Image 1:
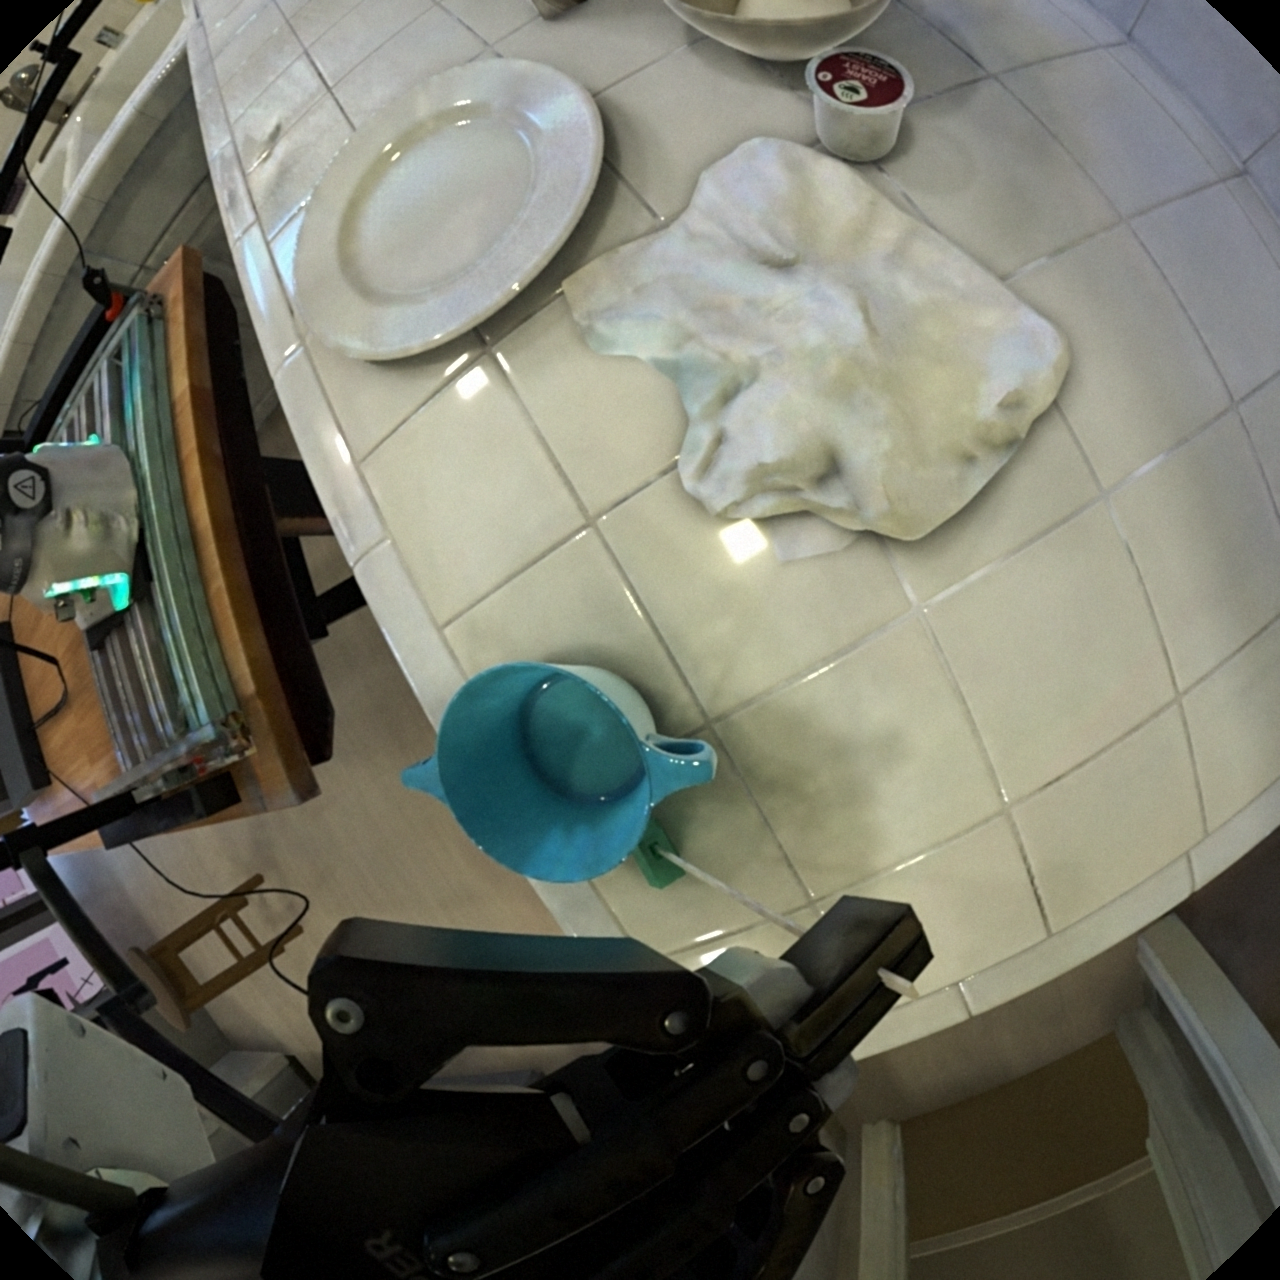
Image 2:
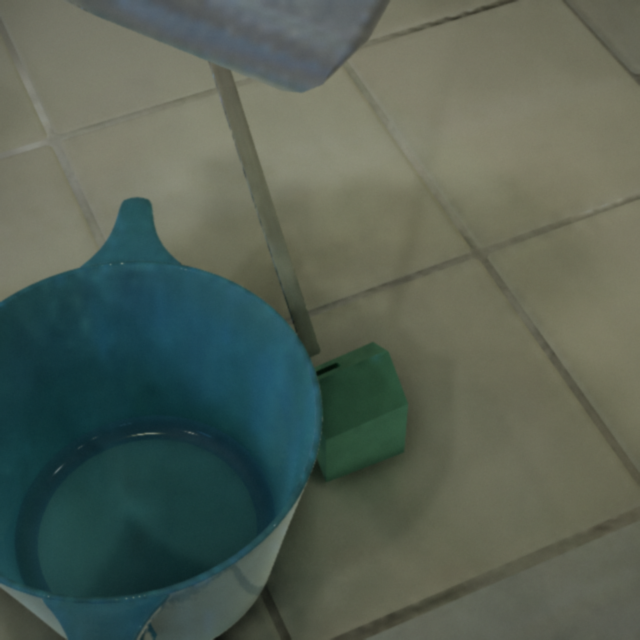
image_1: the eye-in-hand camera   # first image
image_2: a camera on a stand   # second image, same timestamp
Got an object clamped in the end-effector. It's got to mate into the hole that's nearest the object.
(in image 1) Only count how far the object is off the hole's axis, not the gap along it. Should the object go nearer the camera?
No
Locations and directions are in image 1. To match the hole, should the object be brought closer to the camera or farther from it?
Farther
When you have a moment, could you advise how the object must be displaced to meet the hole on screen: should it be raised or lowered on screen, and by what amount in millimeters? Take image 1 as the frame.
Lowered, 0.9 mm
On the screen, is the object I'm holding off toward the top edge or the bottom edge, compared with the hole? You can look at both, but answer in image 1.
top
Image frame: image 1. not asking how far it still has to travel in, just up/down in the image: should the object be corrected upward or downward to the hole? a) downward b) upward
a
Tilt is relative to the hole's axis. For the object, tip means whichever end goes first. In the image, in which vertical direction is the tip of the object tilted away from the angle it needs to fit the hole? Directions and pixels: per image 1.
Up
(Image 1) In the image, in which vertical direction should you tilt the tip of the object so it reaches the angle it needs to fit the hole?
Down
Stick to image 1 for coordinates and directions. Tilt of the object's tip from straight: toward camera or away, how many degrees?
Away, 4°
